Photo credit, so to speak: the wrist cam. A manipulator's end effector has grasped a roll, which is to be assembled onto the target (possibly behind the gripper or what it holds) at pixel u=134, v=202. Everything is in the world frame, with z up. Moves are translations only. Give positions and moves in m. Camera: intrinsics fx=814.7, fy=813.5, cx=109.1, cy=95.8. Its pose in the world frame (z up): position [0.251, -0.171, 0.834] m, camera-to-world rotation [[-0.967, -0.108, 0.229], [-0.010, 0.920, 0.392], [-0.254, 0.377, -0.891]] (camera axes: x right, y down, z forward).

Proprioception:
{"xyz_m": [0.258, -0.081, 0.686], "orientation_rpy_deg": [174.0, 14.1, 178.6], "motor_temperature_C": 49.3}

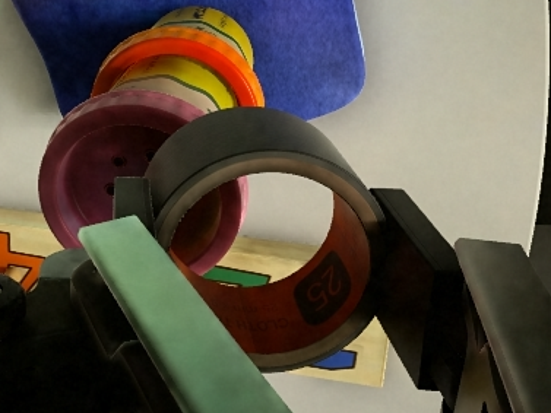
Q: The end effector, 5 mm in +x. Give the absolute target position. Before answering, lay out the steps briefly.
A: Now at [0.258, -0.081, 0.686]
Move by [0.005, 0.000, 0.000]
x: 0.258 + 0.005 = 0.263
y: -0.081 + 0.000 = -0.081
z: 0.686 + 0.000 = 0.686
Answer: [0.263, -0.081, 0.686]

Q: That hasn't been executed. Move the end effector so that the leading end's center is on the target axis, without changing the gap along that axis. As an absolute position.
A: [0.285, -0.072, 0.686]

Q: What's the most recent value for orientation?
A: [174.0, 14.1, 178.6]
